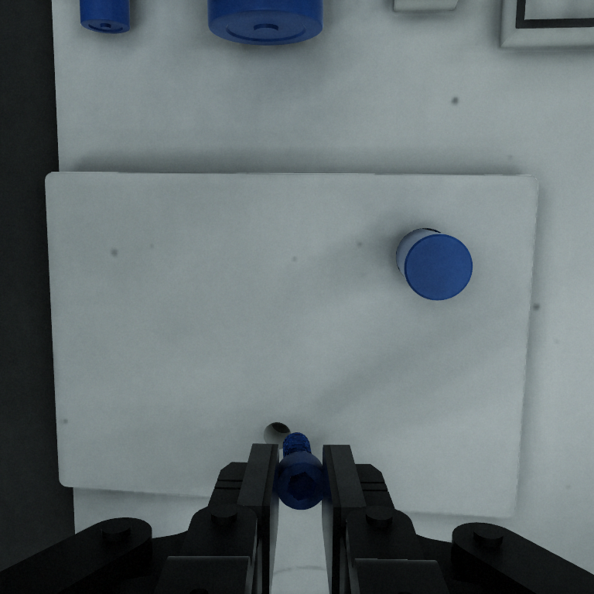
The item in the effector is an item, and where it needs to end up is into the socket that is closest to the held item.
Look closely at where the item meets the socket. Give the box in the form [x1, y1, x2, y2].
[240, 370, 370, 500]
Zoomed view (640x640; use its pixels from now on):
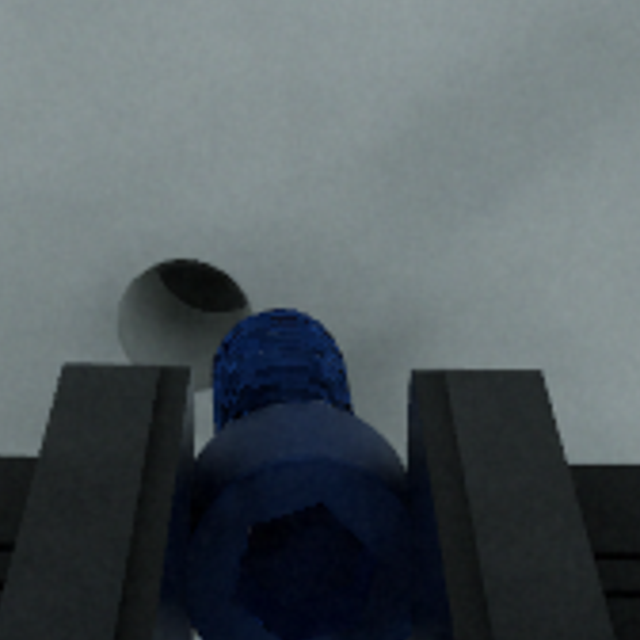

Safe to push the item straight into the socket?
Not yet. Tilt the item's back end 9 deg left and 4 deg away from the camera, pivoting on its leading end. Move the item 6.5 mm left and 4.8 mm away from the camera. Then push it straight in.

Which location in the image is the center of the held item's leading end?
(278, 373)

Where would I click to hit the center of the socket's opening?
(185, 326)

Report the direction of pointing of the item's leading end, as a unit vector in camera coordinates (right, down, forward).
[-0.05, -0.13, 0.99]

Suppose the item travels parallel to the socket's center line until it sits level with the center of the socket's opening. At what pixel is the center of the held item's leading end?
(302, 295)

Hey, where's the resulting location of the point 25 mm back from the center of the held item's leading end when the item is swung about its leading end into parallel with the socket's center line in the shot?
(221, 559)

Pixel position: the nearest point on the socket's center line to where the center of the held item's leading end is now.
(153, 405)

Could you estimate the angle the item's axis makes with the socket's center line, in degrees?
10 deg
